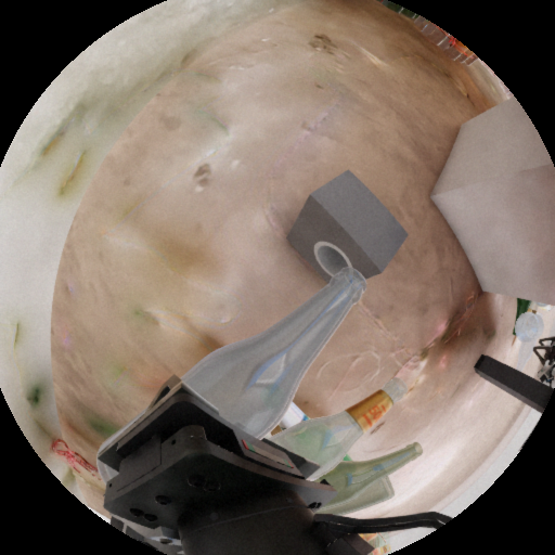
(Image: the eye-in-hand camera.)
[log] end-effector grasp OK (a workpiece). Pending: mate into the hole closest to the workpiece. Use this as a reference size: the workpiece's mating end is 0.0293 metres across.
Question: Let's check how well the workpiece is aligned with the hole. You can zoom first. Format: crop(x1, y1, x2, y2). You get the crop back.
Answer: crop(280, 220, 440, 380)
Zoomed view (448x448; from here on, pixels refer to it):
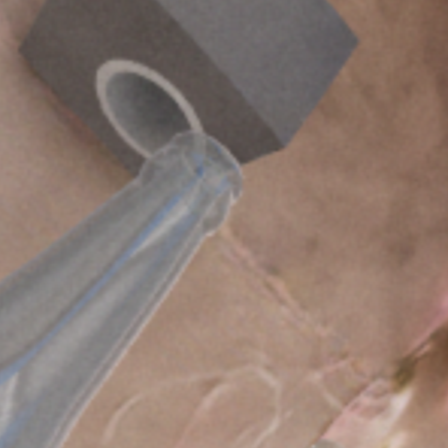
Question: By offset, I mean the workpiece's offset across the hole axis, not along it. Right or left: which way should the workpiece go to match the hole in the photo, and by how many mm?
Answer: Left, 23.5 mm
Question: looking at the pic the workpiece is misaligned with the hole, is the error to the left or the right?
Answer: to the right
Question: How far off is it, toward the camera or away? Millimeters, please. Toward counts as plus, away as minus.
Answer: +5.8 mm
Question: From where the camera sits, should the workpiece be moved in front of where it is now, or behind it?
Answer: behind
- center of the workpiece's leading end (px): x=209, y=163
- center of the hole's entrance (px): x=148, y=117
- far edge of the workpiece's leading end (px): x=193, y=177
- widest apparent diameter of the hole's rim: 112 px
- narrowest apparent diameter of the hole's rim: 58 px
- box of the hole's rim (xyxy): [105, 71, 194, 161]
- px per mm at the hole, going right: 3.2
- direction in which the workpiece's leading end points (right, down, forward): [0.72, -0.63, 0.29]
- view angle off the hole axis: 59°
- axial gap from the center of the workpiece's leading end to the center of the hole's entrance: 0.1 mm
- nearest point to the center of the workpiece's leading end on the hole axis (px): x=148, y=117
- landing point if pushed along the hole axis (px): x=210, y=163
